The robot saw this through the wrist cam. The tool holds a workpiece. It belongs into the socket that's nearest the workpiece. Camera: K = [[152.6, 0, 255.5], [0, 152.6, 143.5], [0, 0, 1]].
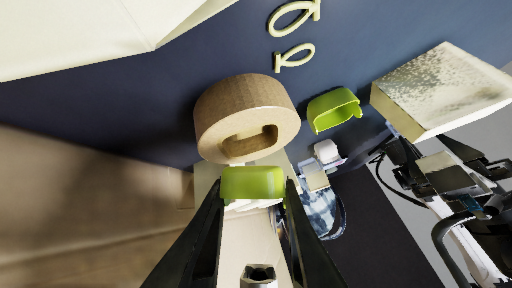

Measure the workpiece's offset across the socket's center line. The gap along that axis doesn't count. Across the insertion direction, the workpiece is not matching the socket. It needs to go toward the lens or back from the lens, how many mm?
Back from the lens, 4.2 mm.
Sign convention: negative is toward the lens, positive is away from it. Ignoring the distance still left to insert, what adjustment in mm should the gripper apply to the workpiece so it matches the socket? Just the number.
4.2
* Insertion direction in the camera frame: [-0.28, -0.86, 0.43]
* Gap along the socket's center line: 21.8 mm
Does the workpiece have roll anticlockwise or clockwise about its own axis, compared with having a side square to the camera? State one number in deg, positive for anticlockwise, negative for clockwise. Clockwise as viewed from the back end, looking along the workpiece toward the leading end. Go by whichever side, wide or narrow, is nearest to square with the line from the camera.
+12.9
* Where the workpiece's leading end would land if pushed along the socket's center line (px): (246, 142)
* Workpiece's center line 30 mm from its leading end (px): (254, 206)
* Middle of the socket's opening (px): (252, 142)
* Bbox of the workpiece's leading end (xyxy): [224, 164, 280, 166]
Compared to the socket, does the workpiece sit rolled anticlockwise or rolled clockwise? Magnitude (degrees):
Anticlockwise, 8.4 deg
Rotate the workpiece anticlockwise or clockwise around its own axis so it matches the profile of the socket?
Clockwise
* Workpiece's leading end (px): (253, 165)
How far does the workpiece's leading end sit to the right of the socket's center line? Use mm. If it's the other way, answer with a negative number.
-4.0
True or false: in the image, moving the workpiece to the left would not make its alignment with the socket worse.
False
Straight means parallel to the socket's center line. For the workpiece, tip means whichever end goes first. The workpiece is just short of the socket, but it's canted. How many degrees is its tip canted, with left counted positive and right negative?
-15.8°
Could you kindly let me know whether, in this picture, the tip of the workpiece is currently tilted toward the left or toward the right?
The tip is tilted toward the right.
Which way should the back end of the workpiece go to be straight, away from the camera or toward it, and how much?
Toward the camera, 16.0 degrees.
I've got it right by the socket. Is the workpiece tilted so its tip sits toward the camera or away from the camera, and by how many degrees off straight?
Tip toward the camera, 16.0°
